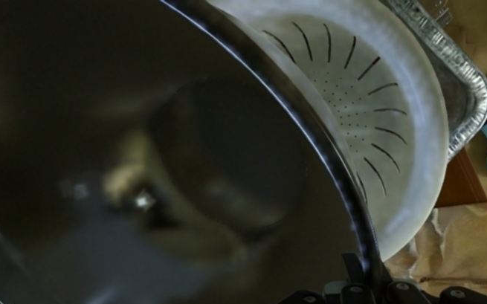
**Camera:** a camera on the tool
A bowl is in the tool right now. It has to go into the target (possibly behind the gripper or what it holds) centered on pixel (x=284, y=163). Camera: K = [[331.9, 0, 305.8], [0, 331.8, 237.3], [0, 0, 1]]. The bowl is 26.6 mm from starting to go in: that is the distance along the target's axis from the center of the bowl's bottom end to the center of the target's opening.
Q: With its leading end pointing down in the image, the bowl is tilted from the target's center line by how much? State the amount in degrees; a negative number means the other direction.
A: -3
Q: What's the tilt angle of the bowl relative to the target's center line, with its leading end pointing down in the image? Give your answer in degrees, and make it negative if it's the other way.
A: -3
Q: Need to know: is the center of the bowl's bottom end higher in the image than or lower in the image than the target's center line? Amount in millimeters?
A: 7 mm higher
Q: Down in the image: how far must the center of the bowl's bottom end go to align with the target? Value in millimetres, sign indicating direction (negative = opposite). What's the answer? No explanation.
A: 7
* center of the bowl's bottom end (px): [230, 162]
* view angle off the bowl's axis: 34°
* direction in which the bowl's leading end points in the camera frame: [0.23, -0.57, 0.79]
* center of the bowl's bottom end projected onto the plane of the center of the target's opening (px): [243, 152]
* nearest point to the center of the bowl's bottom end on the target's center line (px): [275, 174]
